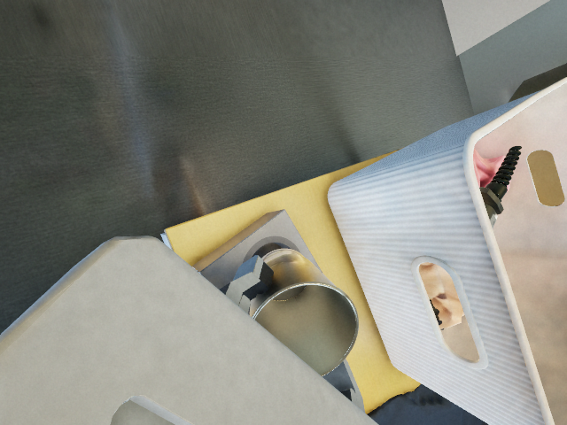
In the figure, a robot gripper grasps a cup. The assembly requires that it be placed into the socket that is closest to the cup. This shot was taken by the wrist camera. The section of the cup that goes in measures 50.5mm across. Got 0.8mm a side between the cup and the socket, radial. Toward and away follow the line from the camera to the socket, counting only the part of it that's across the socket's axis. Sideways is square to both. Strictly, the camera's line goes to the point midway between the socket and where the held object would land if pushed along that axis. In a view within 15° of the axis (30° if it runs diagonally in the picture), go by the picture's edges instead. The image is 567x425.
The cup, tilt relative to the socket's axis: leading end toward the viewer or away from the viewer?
Away
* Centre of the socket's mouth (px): x=274, y=271
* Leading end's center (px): x=282, y=274
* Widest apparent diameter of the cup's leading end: 56 px
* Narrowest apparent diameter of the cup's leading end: 50 px
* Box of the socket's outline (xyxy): [247, 242, 299, 301]
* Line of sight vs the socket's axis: 28 degrees
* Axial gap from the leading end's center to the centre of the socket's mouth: 13.6 mm
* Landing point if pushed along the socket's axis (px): x=274, y=272
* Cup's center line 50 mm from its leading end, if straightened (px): x=318, y=285
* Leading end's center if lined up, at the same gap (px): x=282, y=273
